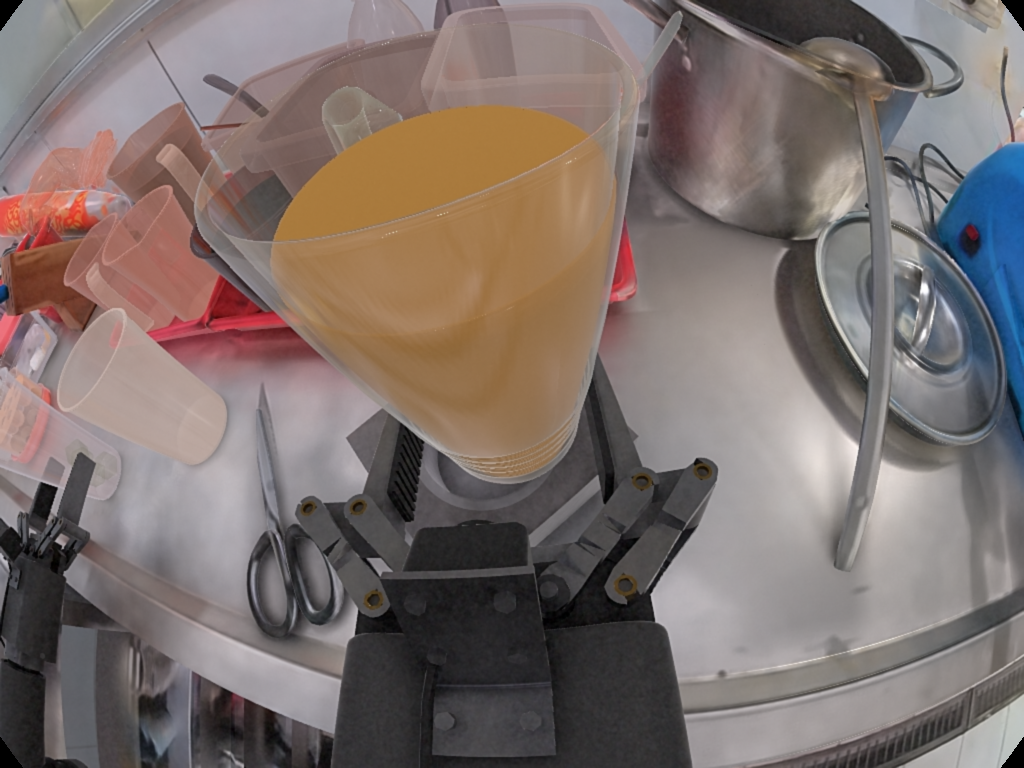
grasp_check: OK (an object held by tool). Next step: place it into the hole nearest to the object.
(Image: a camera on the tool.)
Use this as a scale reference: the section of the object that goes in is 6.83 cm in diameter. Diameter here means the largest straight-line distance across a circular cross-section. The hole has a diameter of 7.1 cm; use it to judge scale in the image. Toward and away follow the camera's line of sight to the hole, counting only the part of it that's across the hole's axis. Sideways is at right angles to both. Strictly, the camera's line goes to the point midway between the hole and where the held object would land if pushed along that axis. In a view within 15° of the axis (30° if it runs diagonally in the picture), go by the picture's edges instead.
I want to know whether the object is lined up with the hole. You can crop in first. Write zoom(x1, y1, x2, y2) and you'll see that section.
zoom(200, 20, 820, 640)
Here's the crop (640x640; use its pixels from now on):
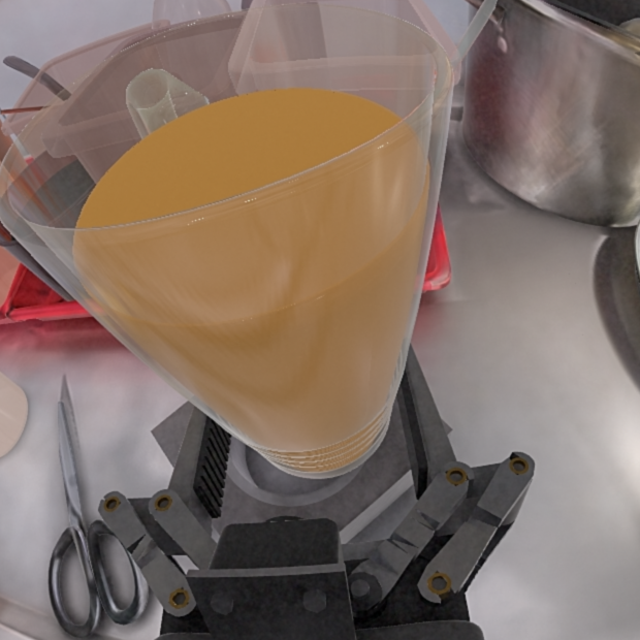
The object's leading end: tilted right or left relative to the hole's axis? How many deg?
left, 1°
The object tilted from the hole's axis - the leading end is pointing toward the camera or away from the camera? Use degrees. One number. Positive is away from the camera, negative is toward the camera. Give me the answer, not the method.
0
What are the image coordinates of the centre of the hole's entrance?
[292, 425]
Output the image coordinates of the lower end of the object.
[319, 412]
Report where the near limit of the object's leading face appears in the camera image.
[349, 472]
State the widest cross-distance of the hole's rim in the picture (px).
141 px
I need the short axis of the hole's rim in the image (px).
129 px
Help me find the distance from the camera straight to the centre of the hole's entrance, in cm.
22.1 cm
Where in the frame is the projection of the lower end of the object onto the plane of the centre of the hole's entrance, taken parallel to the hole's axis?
[324, 423]
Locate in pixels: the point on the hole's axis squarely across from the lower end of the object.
[286, 414]
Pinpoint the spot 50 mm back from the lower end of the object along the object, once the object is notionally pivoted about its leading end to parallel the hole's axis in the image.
[300, 361]
